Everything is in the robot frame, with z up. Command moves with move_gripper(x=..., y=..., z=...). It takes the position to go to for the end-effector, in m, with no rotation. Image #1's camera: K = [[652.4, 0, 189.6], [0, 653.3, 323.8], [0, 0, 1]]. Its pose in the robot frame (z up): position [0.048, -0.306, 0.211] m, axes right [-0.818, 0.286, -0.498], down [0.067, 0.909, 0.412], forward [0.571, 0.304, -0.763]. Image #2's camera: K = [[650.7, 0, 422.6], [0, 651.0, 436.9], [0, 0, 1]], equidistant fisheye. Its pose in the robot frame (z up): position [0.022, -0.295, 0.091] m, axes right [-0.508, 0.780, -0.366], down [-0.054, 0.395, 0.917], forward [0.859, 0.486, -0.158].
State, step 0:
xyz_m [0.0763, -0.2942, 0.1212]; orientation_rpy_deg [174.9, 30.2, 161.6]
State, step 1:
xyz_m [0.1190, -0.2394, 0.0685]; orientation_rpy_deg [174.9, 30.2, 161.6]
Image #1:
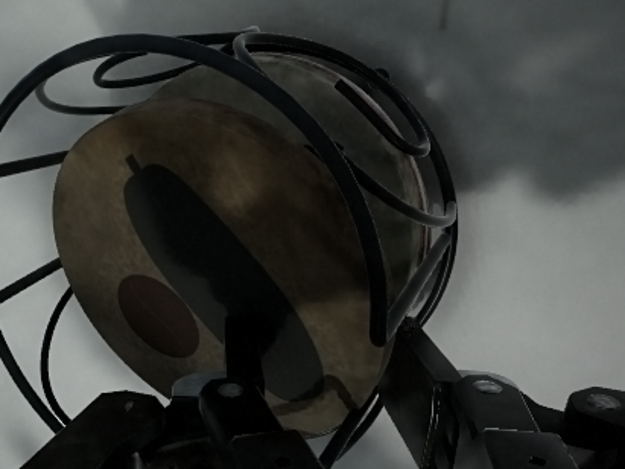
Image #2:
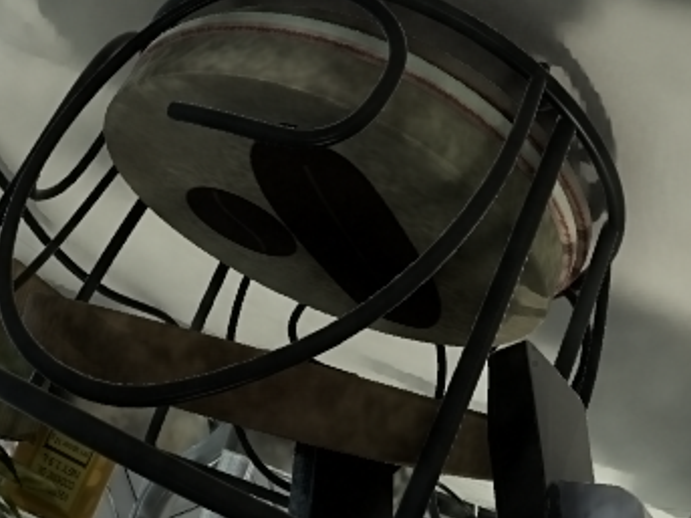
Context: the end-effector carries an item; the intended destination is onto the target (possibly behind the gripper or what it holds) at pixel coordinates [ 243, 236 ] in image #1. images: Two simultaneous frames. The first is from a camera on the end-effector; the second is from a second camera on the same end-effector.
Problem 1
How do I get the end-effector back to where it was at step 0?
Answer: move_gripper(x=0.0763, y=-0.2942, z=0.1212)

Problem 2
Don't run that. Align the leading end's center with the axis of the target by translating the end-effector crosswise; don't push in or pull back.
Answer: move_gripper(x=0.1223, y=-0.2436, z=0.0685)

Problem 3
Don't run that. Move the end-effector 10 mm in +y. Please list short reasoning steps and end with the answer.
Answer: Now at [0.1190, -0.2394, 0.0685]
Move by [0.0000, 0.0100, 0.0000]
x: 0.1190 + 0.0000 = 0.1190
y: -0.2394 + 0.0100 = -0.2294
z: 0.0685 + 0.0000 = 0.0685
So: move_gripper(x=0.1190, y=-0.2294, z=0.0685)
